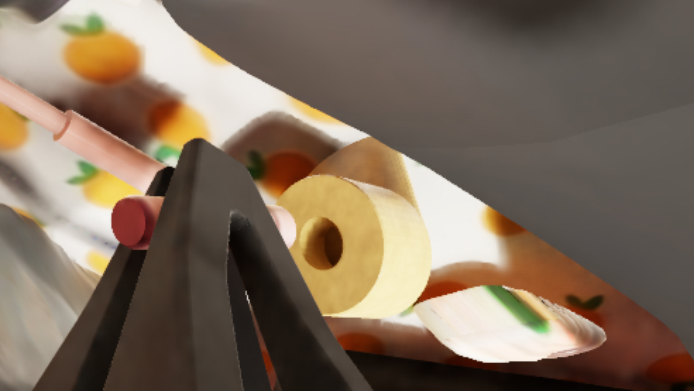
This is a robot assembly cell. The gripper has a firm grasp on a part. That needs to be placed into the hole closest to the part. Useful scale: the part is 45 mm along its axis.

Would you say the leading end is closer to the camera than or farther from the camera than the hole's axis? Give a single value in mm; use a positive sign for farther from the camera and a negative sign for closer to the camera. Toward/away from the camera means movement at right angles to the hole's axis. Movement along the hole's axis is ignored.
-2
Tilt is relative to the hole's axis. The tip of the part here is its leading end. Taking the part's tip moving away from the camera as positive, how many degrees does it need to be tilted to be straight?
-3°
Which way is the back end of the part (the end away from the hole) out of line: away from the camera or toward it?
Toward it
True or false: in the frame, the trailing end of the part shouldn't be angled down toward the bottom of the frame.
True
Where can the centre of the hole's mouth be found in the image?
(320, 243)
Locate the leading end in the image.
(277, 228)
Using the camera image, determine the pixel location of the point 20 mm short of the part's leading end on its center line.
(219, 225)
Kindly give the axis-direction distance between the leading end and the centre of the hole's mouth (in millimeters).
20
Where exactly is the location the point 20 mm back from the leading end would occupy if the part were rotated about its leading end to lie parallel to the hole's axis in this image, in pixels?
(215, 218)
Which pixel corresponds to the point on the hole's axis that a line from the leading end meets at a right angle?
(267, 234)
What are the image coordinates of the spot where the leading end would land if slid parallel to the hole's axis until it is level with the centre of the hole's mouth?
(331, 237)
